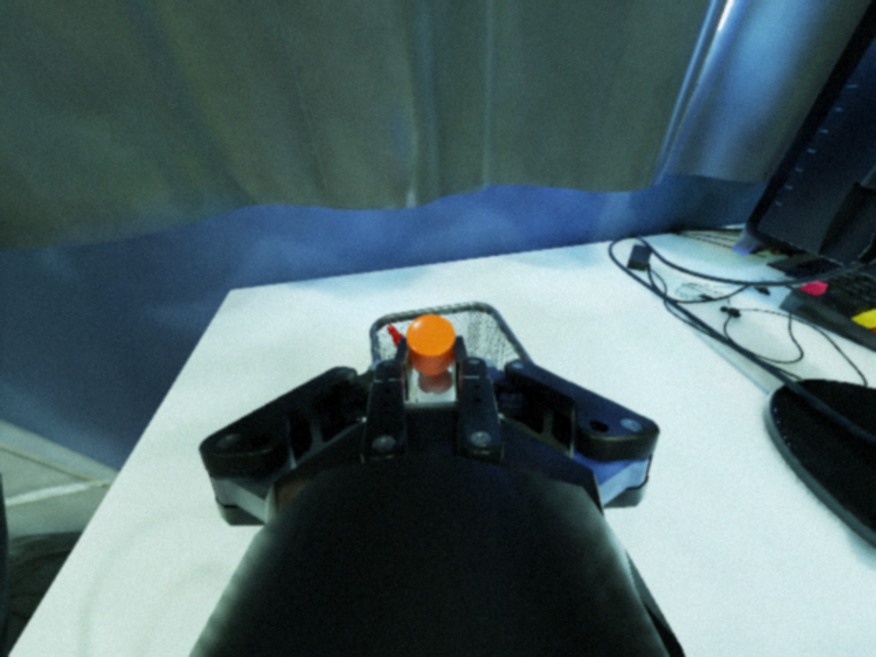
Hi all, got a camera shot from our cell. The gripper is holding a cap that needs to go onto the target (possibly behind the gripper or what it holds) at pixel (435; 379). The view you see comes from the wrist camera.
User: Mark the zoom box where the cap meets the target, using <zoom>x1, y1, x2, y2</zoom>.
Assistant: <zoom>360, 300, 500, 440</zoom>
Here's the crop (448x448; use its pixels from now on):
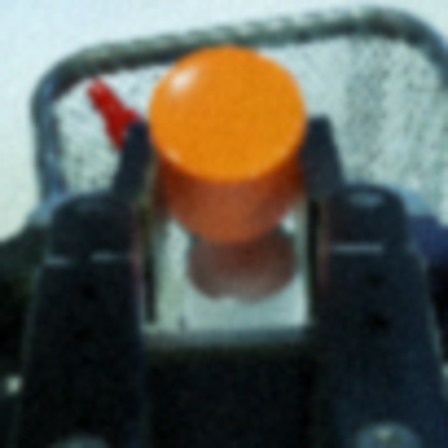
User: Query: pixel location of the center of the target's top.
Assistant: (241, 256)
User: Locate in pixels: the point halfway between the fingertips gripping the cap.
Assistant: (229, 165)
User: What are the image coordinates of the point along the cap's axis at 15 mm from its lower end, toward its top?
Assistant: (228, 139)
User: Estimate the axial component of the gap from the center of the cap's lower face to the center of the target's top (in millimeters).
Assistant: 15 mm
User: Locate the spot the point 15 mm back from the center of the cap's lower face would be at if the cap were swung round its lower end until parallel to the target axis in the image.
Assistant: (227, 115)
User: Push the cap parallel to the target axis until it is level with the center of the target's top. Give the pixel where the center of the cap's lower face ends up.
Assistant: (232, 229)
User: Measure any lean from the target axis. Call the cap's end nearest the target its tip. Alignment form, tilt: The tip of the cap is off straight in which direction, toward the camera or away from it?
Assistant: The tip is off straight by 21° away from the camera.
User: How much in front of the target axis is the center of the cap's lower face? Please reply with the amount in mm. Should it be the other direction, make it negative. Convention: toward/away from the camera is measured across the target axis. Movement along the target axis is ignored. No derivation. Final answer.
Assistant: -7
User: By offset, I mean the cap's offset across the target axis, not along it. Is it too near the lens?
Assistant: No
